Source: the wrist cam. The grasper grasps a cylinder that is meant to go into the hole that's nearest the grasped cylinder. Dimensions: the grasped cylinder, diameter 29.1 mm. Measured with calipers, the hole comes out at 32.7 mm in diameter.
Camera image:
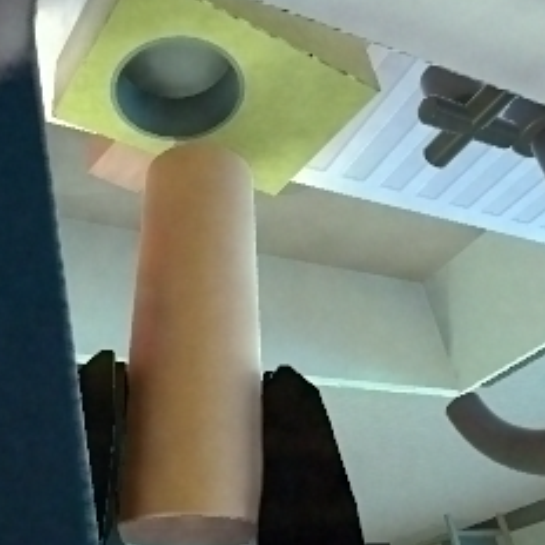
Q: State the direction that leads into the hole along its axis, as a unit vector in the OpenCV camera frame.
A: [-0.12, -0.80, 0.60]
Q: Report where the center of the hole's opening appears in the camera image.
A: (178, 92)
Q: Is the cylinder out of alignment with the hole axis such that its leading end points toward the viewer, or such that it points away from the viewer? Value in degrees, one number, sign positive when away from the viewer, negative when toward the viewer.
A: 1
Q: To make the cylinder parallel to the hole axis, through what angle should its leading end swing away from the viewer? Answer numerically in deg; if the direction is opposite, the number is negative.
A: -1
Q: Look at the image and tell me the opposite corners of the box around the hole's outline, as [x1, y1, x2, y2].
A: [115, 41, 239, 137]
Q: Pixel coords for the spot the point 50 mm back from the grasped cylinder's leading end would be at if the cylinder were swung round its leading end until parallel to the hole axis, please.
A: (217, 346)
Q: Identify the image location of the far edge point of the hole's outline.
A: (183, 137)
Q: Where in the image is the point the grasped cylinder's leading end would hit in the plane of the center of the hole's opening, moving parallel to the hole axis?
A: (195, 141)
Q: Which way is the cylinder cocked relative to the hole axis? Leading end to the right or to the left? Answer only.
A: right
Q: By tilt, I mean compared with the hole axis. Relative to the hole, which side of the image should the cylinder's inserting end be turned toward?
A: Left
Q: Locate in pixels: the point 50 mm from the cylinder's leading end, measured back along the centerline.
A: (195, 345)
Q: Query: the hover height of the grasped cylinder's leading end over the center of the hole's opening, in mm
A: 15.3 mm
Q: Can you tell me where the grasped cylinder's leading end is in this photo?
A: (199, 181)
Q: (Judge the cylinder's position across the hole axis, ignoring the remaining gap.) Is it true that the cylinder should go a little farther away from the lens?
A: No
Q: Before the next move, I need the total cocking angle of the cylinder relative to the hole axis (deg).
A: 6 degrees
